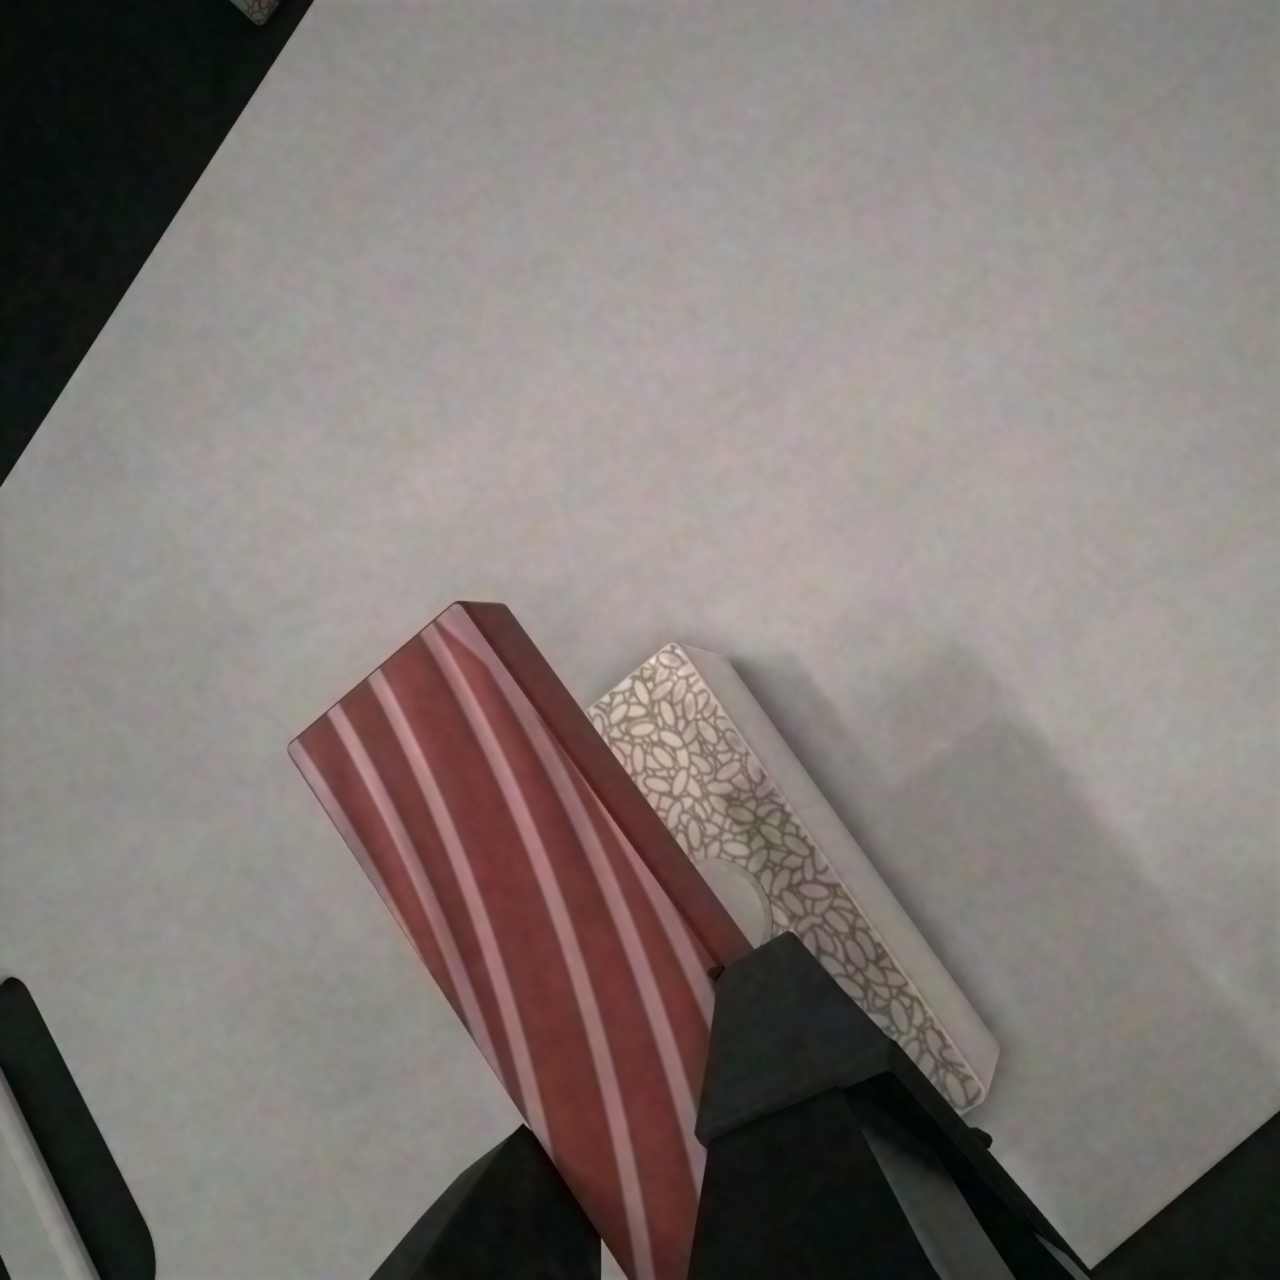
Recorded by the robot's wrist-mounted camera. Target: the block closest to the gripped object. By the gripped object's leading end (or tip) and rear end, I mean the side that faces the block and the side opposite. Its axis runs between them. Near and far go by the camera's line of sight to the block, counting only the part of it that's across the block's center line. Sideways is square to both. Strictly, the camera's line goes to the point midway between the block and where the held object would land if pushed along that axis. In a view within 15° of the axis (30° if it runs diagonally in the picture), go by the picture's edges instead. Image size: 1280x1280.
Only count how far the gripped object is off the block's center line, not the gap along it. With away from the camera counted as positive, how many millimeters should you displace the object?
5.0 mm
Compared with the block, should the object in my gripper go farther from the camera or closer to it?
It should go farther from the camera.
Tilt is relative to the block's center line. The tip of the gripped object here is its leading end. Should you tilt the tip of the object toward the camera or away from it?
toward
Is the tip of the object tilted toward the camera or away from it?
away
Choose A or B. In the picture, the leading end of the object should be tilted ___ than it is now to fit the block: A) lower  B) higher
A
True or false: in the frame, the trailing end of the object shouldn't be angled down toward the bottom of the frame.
True
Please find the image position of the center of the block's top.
(713, 918)
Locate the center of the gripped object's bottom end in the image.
(630, 974)
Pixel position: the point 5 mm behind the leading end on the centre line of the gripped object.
(613, 992)
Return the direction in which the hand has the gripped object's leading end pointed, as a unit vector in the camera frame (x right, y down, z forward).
[0.32, -0.01, 0.95]
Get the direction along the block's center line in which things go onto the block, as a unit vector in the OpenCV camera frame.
[0.42, 0.11, 0.90]
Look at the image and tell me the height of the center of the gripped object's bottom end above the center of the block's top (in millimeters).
37.4
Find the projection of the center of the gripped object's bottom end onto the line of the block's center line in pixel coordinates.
(582, 974)
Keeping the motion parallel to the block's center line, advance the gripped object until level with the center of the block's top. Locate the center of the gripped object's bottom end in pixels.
(750, 917)
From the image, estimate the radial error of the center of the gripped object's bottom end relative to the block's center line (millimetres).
5.3
